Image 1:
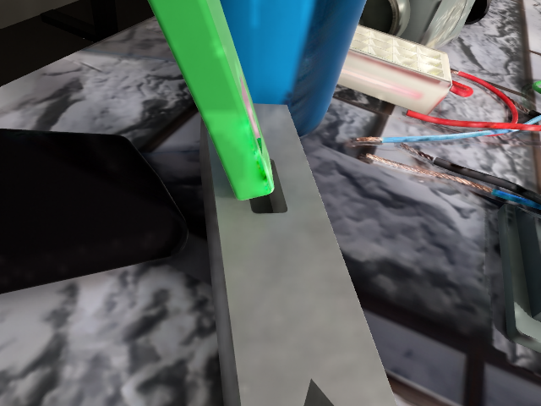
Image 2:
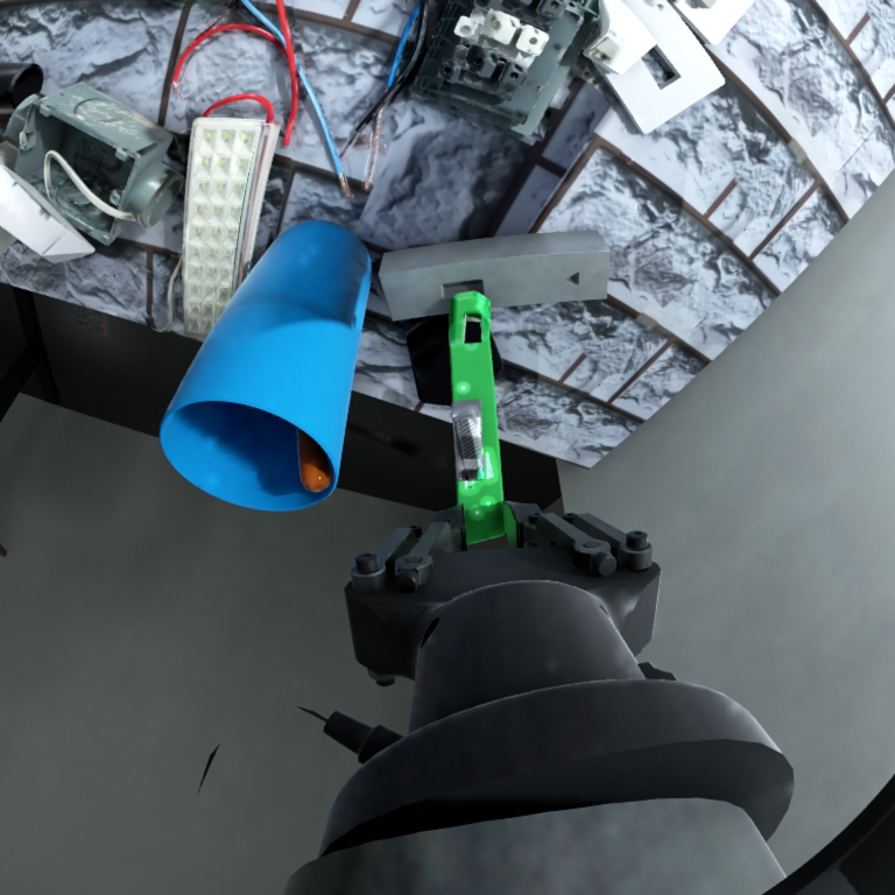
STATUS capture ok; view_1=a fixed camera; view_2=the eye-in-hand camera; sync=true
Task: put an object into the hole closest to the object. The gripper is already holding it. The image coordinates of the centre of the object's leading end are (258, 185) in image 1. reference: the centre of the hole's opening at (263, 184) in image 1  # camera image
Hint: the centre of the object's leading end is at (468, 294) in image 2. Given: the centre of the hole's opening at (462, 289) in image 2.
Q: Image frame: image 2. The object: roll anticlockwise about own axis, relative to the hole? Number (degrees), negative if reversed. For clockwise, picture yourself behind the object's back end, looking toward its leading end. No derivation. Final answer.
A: -6

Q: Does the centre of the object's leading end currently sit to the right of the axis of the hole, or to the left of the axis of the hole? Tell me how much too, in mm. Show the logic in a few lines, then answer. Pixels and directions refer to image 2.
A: Leading end at (468, 294), hole at (462, 289)
Gap along the axis ≈ 2.6 mm
Pushed straight in, it lands at (468, 292)
Its miss has a component of 5.7 px to the right
Scale that way ≈ 1.6 px/mm
Offset = 5.7 / 1.6 = 3.6 mm
So: right, 3.6 mm

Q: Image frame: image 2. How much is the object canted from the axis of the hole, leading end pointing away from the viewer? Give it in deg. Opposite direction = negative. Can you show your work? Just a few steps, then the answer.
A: If it were straight, the object would be seen about 33° from end-on
It's seen about 56° from end-on
Its back end leans 56 - 33 = 23° away from the viewer, so its leading end points toward the viewer
So: -23

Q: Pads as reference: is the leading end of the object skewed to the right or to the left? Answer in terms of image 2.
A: right

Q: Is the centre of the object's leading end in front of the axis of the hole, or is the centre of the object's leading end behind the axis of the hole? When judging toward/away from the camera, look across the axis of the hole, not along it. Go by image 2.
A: behind
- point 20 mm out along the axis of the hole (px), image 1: (273, 137)
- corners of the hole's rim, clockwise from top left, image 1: (241, 158), (273, 158), (288, 212), (252, 213)
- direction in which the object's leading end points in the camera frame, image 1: [0.24, 0.65, 0.73]
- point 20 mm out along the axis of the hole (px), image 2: (463, 307)
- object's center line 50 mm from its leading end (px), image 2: (471, 366)
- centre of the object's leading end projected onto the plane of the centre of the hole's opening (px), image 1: (257, 191)

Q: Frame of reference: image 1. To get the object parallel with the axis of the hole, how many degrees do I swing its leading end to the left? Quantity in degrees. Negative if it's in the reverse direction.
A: +23

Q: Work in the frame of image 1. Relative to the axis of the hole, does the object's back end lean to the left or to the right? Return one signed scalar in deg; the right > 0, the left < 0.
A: -23
